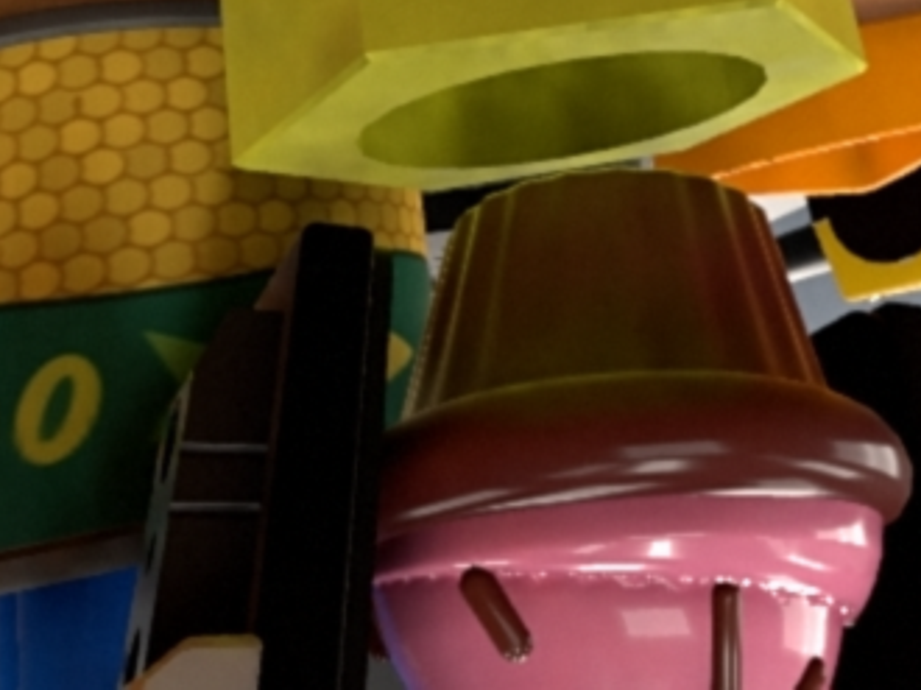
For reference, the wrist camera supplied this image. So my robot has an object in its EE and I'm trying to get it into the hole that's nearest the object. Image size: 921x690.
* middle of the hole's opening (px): (567, 117)
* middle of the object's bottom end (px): (610, 234)
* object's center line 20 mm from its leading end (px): (619, 435)
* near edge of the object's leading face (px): (606, 162)
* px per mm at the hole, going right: 10.2
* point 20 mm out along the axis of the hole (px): (601, 324)
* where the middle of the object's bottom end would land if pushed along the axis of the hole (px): (593, 132)

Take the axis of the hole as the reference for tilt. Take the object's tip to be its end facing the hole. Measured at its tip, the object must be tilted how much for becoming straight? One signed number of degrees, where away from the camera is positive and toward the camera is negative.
-16°

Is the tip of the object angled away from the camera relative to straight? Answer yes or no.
yes

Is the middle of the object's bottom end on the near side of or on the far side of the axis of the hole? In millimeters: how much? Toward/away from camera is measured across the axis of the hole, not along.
8.9 mm to the far side
